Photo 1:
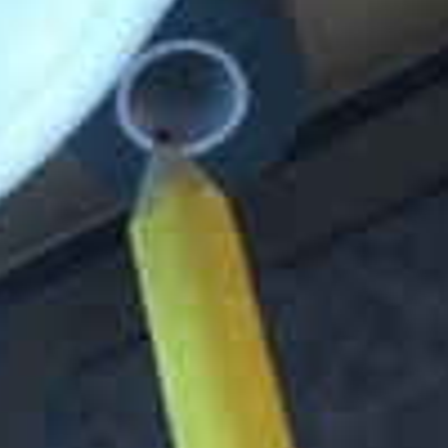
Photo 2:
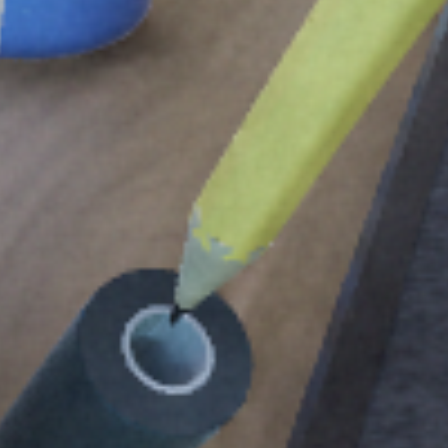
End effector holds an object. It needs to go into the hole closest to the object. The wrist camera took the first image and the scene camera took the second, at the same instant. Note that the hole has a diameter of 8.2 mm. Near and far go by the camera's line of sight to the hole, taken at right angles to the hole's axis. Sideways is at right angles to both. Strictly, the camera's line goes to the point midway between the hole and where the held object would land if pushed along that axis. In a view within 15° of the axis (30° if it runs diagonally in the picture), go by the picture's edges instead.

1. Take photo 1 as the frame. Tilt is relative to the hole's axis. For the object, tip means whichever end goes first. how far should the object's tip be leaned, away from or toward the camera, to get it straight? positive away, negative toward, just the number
-6°

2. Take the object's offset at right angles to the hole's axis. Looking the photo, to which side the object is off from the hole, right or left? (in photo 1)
Left

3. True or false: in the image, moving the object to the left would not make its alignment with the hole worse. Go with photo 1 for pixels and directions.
False

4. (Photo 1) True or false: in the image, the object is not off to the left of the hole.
False

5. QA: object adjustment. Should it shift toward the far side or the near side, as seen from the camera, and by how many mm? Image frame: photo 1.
Far side, 1.6 mm

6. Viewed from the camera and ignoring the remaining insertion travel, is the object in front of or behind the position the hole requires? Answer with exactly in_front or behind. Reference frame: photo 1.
in_front

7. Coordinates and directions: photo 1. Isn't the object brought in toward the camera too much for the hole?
Yes

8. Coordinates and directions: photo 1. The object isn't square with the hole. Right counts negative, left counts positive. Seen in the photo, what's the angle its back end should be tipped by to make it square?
3°

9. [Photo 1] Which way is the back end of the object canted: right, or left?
It's canted right.

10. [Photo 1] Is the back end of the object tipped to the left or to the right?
right
